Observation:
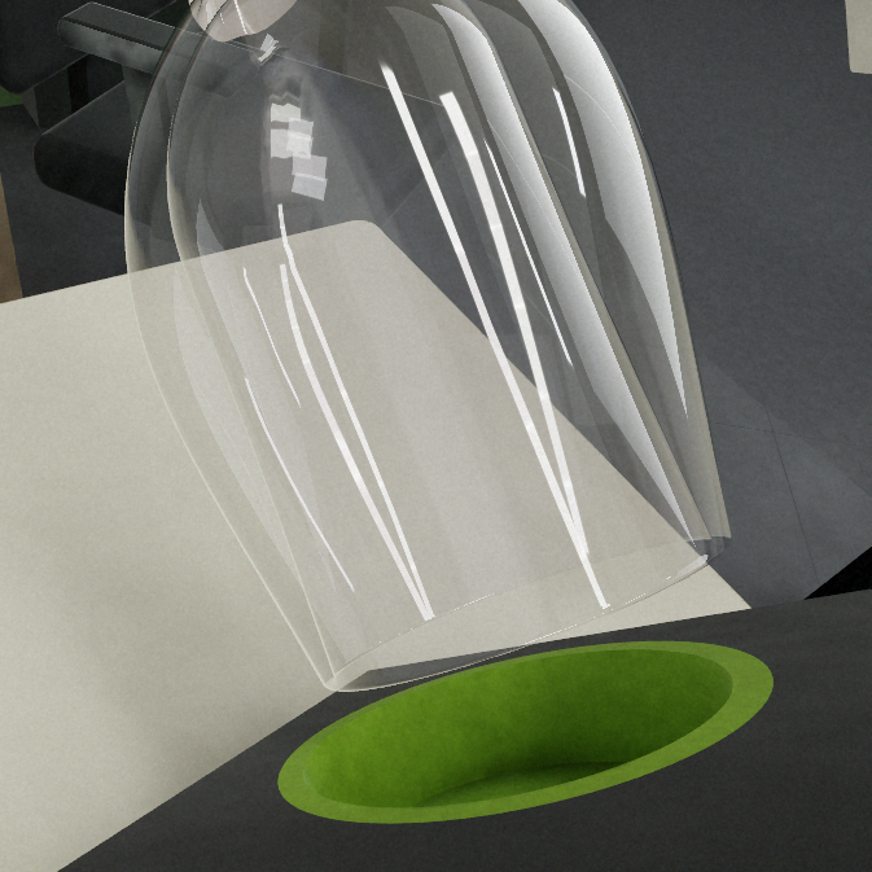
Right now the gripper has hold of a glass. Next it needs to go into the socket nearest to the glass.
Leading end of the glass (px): (506, 616)
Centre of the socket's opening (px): (493, 717)
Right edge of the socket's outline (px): (720, 665)
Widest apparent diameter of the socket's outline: 438 px
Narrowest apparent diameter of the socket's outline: 128 px
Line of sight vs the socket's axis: 73 degrees
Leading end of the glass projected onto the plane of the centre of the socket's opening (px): (536, 718)
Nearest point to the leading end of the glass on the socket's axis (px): (464, 621)
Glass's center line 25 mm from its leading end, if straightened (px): (458, 452)
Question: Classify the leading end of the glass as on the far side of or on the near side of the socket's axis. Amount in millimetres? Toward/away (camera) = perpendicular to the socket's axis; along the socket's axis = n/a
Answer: 5 mm to the near side
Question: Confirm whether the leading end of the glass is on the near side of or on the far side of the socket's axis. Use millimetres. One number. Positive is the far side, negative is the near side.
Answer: -5
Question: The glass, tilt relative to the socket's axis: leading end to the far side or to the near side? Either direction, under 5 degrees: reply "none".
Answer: none
